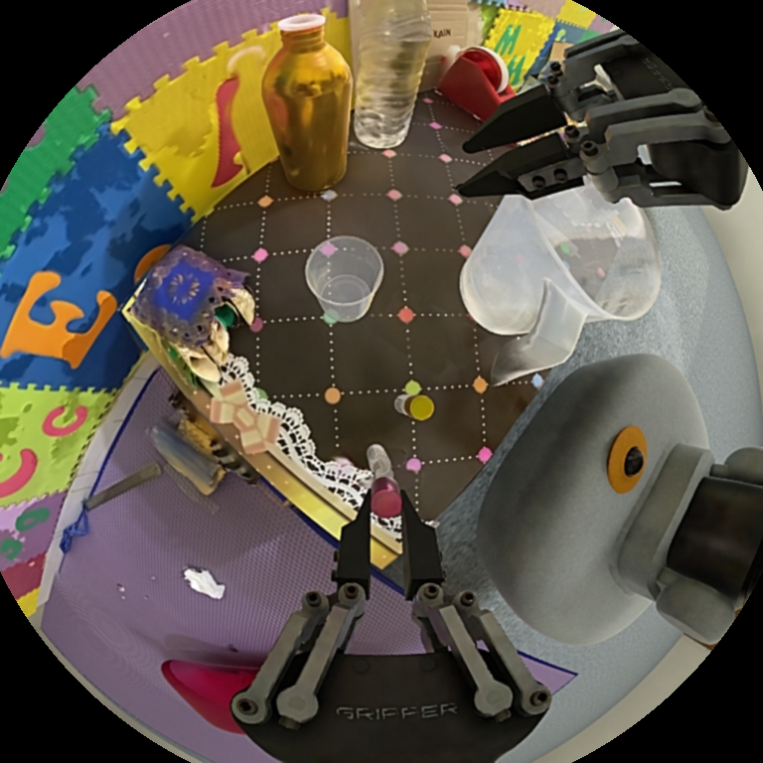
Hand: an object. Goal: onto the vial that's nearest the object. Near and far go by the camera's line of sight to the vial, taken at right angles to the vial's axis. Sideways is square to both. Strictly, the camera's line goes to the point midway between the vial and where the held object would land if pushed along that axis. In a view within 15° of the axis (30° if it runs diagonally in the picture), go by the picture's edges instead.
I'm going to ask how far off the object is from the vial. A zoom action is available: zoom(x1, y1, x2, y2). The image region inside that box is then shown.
zoom(340, 420, 440, 520)
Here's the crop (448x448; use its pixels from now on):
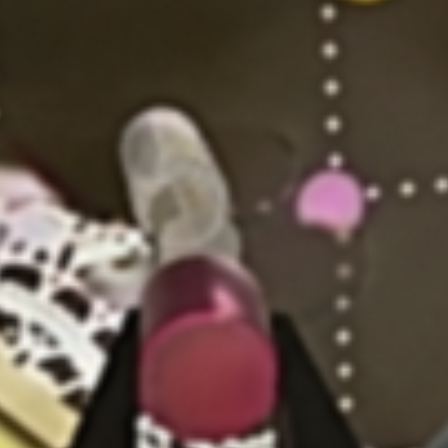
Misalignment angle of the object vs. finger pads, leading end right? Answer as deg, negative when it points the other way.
-0.3
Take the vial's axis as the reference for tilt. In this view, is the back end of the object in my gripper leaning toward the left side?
Yes
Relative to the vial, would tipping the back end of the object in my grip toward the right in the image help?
Yes
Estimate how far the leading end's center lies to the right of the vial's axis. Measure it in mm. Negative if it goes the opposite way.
-3.3
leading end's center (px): (199, 314)
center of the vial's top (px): (199, 248)
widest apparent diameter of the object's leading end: 129 px
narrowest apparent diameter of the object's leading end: 119 px
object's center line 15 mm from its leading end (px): (204, 355)
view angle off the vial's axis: 17.0 degrees
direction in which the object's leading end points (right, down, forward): [-0.03, 0.03, 1.00]
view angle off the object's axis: 19.4 degrees
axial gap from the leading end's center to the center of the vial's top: 29.6 mm
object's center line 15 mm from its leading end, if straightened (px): (213, 353)
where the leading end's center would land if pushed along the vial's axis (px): (177, 252)
